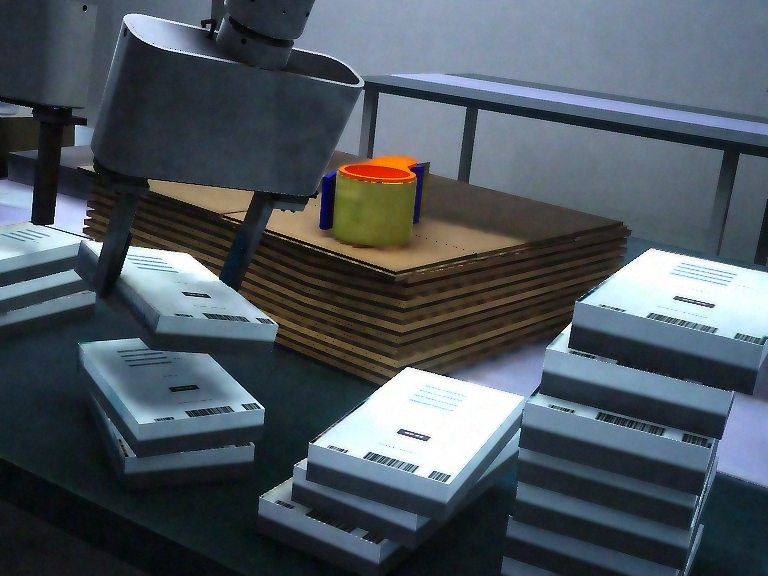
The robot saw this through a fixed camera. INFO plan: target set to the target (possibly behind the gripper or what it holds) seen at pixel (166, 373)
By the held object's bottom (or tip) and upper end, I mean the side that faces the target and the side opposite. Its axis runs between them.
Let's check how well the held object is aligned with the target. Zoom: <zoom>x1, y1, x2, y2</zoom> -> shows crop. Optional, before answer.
<zoom>0, 140, 360, 500</zoom>
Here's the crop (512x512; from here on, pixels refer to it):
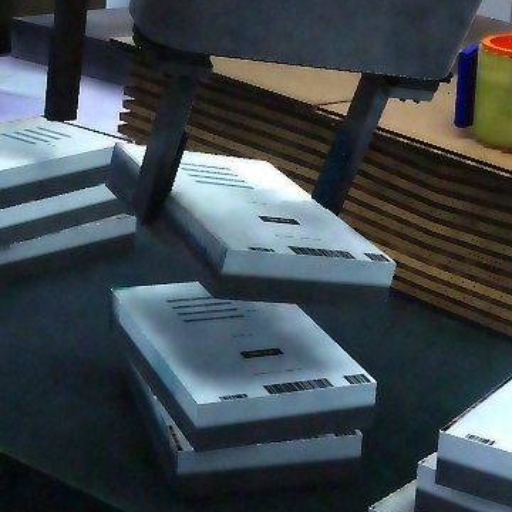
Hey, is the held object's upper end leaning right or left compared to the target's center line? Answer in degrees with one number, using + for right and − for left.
+11
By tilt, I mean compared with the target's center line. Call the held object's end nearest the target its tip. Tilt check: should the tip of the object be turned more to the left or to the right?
right
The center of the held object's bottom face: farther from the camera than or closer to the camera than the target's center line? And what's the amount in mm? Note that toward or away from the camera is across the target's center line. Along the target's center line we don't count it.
3 mm farther
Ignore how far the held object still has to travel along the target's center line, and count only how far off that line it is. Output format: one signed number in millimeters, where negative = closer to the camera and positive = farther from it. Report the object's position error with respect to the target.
3
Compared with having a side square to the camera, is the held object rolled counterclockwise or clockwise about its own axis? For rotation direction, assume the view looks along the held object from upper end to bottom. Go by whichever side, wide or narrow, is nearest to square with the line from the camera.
Counterclockwise
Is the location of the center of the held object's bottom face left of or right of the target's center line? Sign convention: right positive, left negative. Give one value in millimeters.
-1
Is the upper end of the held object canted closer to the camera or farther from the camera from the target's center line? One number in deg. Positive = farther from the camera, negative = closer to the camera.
+1
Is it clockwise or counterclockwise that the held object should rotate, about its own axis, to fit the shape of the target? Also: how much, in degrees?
4° clockwise
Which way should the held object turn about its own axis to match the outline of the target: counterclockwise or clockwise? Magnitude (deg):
4° clockwise
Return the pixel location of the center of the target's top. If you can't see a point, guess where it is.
[236, 332]
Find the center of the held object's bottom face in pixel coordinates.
[238, 244]
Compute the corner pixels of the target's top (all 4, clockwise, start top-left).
[109, 288], [267, 275], [378, 381], [197, 404]
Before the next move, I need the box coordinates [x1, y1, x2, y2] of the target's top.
[109, 275, 378, 404]
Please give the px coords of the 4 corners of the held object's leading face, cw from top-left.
[104, 185], [256, 201], [384, 309], [214, 299]
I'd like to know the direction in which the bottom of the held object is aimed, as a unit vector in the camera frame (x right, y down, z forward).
[-0.28, 0.93, 0.22]
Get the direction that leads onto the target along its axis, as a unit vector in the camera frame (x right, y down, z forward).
[-0.10, 0.95, 0.28]
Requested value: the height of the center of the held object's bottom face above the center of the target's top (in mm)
46
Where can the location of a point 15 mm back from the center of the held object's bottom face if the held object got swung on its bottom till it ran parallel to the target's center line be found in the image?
[239, 216]
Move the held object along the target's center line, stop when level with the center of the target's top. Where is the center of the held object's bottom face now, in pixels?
[234, 329]
